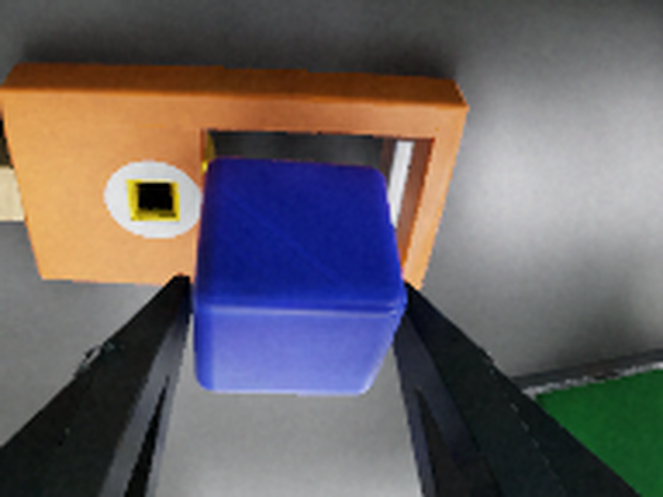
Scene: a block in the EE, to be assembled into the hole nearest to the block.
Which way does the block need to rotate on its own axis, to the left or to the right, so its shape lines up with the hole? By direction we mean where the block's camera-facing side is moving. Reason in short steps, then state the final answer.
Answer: Across its leading end, its midline runs from [208, 208] to [366, 217]
Matched to the hole, that would run from [208, 210] to [367, 214]
So it's rolled about 3° to the right
Answer: Left
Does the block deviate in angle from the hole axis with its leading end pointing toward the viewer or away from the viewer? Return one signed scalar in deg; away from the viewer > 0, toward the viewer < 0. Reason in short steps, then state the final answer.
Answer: If it were straight, the block would be seen about 40° from end-on
It's seen about 47° from end-on
Its back end leans 47 - 40 = 7° away from the viewer, so its leading end points toward the viewer
Answer: -7
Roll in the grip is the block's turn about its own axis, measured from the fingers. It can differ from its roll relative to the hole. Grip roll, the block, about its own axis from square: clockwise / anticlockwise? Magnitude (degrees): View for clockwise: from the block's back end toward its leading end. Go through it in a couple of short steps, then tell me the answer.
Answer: Across its leading end, its midline runs from [208, 208] to [366, 217]
Square in the fingers, that would run from [208, 211] to [367, 214]
So it's rolled about 3° clockwise
Answer: Clockwise, 3°
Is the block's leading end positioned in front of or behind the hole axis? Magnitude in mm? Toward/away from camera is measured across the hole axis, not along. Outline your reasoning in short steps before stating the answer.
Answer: Leading end at [288, 213], hole at [311, 206]
Gap along the axis ≈ 5.0 mm
Pushed straight in, it lands at [287, 200]
Its miss has a component of 8.3 px toward the viewer
Scale that way ≈ 3.07 px/mm
Offset = 8.3 / 3.07 = 2.7 mm
Answer: In front, 2.7 mm
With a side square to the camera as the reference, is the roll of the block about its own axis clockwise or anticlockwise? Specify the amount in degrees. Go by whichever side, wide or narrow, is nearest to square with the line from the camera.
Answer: Clockwise, 7°
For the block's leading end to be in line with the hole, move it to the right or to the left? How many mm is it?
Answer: Right, 5.8 mm
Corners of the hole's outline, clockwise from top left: [200, 128], [433, 137], [402, 270], [204, 266]
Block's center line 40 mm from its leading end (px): [293, 355]
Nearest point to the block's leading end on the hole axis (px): [312, 219]
